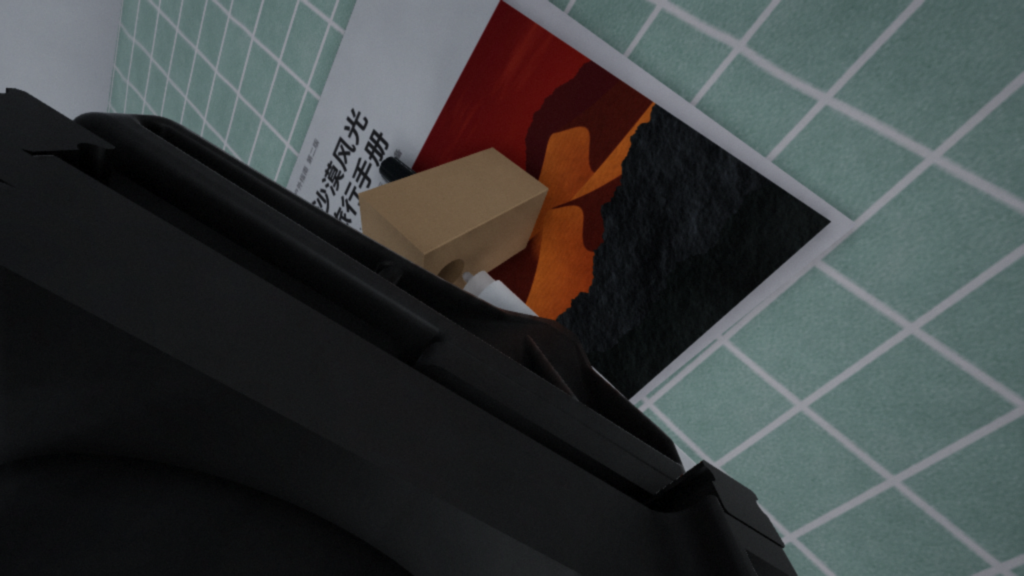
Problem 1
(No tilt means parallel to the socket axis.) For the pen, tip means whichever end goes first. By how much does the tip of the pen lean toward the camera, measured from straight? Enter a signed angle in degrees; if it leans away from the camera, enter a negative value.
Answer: 4°
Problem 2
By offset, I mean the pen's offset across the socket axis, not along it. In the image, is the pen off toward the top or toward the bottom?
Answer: Top
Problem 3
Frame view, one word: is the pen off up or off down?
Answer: up
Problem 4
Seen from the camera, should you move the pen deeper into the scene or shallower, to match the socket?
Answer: Shallower
